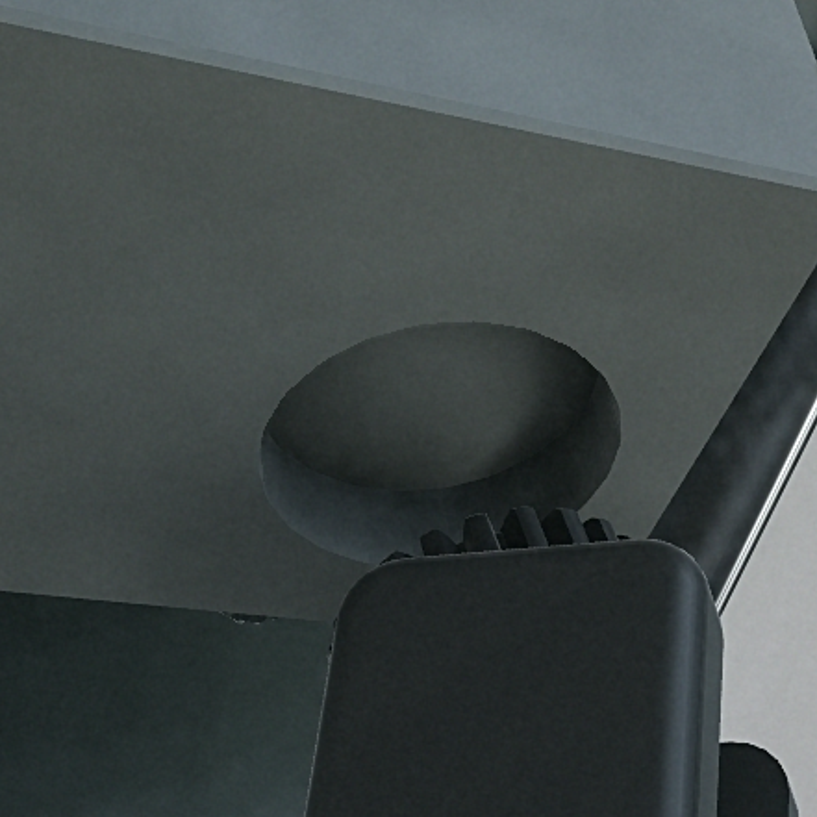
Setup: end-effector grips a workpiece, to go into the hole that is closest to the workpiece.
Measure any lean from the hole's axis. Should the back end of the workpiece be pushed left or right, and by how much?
Left, 7°
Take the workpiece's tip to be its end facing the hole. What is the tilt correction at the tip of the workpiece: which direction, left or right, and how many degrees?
Right, 7°
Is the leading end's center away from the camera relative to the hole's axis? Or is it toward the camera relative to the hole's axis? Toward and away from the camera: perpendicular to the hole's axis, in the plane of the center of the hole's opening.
Away
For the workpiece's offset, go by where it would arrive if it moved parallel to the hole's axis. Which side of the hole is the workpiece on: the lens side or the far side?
the far side
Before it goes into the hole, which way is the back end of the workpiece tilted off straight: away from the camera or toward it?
The back end is tilted 2° toward the camera.
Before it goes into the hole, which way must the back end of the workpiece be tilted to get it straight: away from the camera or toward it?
The back end must be tilted 2° away from the camera.
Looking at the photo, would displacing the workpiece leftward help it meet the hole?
Yes
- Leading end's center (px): (489, 618)
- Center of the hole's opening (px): (442, 453)
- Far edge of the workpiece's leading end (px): (506, 712)
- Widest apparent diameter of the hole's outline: 366 px
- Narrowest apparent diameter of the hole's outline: 239 px
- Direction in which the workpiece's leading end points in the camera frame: [-0.31, -0.75, 0.58]
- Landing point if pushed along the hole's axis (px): (470, 517)
